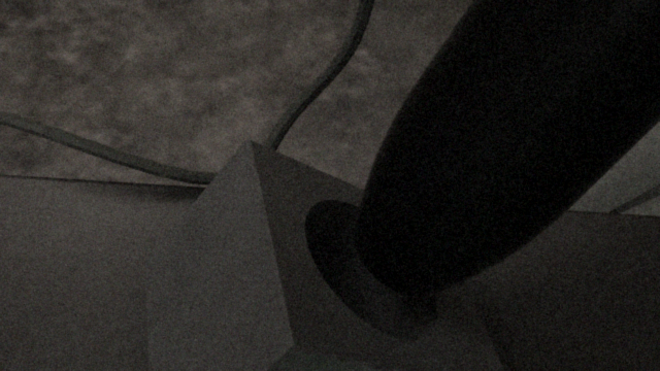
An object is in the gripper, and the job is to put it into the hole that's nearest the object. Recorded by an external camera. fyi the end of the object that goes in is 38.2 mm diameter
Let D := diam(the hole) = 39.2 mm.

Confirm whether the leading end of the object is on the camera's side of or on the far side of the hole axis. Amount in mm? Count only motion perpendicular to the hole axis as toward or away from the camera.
far side, 5 mm
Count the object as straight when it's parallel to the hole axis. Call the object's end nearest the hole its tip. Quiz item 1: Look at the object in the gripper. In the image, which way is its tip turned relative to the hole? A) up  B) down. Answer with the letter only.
B
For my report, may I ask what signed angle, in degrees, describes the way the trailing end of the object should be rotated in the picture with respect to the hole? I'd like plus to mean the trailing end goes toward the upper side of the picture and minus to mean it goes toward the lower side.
-6°
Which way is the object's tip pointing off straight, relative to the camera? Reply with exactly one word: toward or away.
away
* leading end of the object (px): (397, 256)
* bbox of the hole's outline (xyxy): [305, 200, 437, 340]
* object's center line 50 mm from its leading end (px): (530, 99)
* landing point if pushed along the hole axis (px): (387, 265)
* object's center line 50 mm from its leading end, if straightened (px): (563, 107)
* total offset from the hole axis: 6 mm
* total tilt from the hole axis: 14°
